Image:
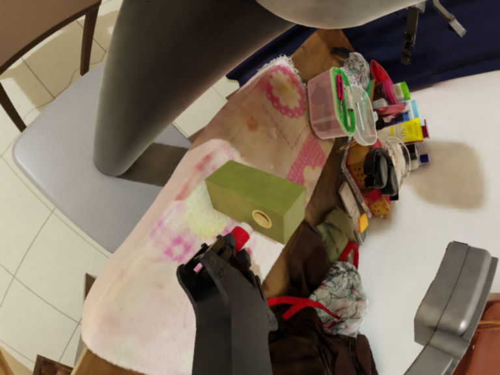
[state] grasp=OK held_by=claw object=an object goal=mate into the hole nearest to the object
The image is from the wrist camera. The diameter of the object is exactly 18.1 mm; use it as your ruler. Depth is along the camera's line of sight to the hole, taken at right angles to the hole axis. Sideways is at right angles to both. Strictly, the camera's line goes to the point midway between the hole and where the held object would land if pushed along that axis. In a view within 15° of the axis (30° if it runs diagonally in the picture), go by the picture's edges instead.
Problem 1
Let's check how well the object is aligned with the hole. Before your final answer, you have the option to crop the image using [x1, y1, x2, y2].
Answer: [210, 190, 310, 290]
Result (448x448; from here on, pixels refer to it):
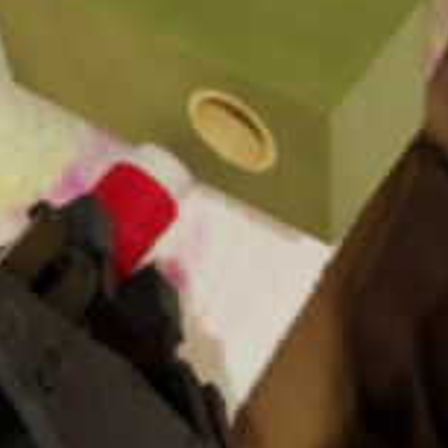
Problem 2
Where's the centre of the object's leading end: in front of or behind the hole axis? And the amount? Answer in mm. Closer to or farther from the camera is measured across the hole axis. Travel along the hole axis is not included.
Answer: 11.8 mm behind
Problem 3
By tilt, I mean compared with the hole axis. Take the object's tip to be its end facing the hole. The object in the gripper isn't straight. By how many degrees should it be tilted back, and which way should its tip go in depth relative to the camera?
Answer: 6°, tip away from the camera
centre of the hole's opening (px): (231, 131)
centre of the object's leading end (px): (167, 165)
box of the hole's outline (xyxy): [195, 97, 268, 164]
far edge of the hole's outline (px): (216, 147)
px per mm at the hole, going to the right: 4.7
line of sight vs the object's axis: 70°
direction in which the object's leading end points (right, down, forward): [0.61, -0.64, 0.47]
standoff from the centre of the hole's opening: 10.5 mm
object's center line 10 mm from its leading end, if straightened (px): (138, 196)
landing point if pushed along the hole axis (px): (195, 135)
